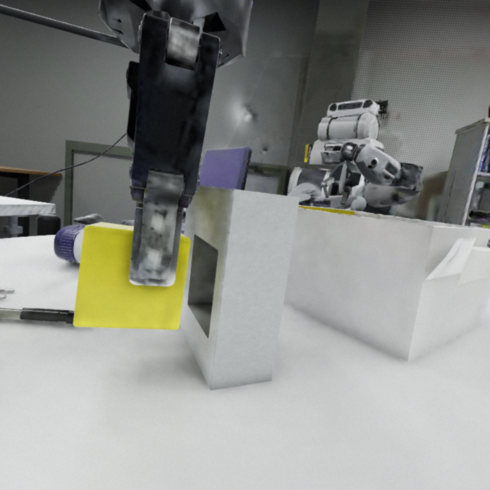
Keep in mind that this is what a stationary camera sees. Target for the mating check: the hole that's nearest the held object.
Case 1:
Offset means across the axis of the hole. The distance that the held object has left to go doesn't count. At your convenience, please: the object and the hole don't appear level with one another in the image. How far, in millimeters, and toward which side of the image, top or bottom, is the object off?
Toward the top, 3.3 mm
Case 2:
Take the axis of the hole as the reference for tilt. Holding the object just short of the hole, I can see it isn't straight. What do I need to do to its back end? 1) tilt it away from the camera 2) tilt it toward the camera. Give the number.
2
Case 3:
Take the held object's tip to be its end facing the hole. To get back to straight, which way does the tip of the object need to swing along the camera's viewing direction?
Away from the camera
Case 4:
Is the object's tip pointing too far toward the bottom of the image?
Yes
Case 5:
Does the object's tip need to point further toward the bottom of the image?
No
